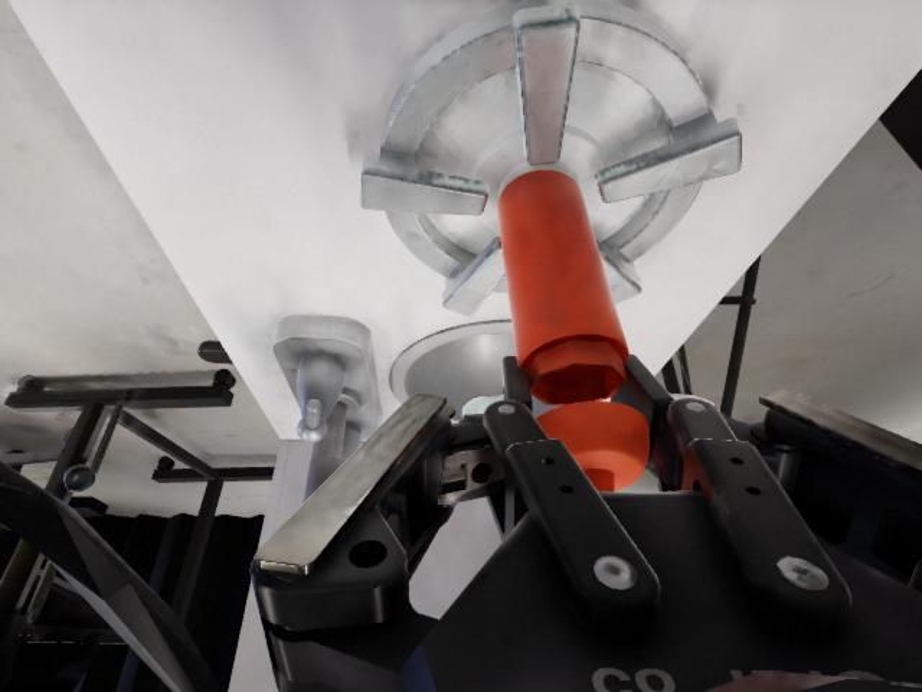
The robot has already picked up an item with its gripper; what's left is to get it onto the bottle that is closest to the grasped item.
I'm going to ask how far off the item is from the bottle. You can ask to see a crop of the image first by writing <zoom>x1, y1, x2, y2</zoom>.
<zoom>500, 310, 700, 510</zoom>
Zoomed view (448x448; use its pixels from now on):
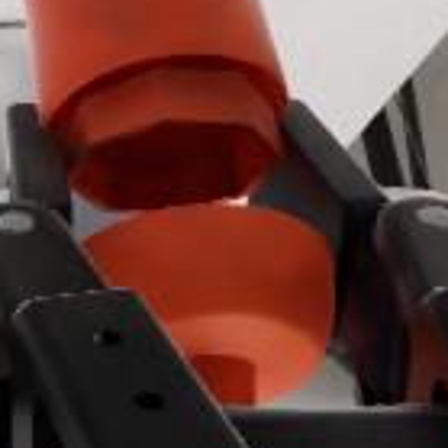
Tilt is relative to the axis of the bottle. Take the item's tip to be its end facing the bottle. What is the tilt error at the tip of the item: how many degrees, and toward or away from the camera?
7° away from the camera
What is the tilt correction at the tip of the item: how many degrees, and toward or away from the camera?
7° toward the camera
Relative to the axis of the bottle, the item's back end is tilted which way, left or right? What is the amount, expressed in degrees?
right, 1°
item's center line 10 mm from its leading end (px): (200, 348)
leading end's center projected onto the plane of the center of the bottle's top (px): (172, 170)
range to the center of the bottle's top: 15.3 cm
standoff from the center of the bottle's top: 15.6 mm
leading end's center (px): (188, 277)
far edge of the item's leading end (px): (198, 338)
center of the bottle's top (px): (172, 171)
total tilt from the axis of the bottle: 8°
